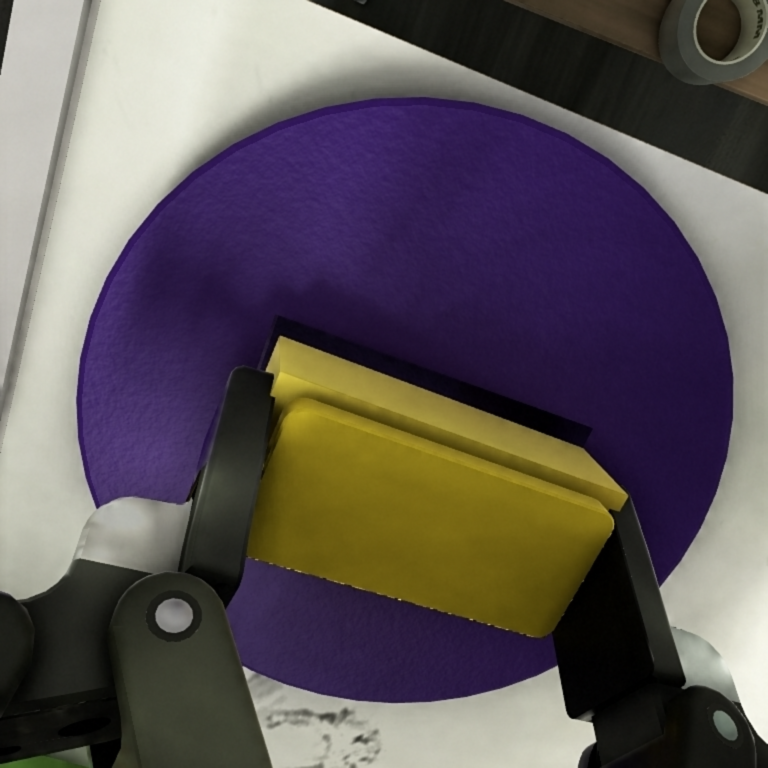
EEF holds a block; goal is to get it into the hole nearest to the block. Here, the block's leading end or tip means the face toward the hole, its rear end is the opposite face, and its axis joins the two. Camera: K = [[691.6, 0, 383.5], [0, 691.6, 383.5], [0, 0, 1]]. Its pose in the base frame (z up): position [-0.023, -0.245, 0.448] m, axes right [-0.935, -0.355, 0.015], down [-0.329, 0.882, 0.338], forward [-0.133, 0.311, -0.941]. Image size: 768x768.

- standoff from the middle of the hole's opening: 7.4 mm
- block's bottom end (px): (406, 467)
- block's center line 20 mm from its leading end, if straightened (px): (412, 522)
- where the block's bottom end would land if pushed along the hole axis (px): (405, 451)
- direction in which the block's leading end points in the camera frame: [-0.14, -0.34, 0.93]
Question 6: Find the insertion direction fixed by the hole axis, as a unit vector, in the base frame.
[0.00, 0.00, -1.00]
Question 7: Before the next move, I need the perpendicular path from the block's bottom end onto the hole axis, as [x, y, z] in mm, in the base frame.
[-0.2, -0.5, 0.0]
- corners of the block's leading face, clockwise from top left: (279, 335), (583, 448), (511, 577), (218, 488)
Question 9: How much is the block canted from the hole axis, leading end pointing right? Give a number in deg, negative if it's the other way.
-7
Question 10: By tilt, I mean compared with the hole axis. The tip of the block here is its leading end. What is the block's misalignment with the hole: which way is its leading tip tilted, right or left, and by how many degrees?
Left, 7 degrees
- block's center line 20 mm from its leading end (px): (427, 522)
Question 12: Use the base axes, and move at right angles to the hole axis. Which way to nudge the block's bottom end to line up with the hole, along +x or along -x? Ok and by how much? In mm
-x, 0.2 mm
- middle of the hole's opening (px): (406, 449)
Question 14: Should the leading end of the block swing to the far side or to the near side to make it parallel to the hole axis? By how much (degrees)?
far side, 1°
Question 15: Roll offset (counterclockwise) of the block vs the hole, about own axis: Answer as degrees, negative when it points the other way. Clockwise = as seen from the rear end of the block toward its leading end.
-3
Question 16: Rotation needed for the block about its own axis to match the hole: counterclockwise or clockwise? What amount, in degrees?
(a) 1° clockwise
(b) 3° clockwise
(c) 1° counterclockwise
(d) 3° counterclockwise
d
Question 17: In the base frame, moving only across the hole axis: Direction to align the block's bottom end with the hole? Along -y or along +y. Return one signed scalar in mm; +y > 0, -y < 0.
-0.5
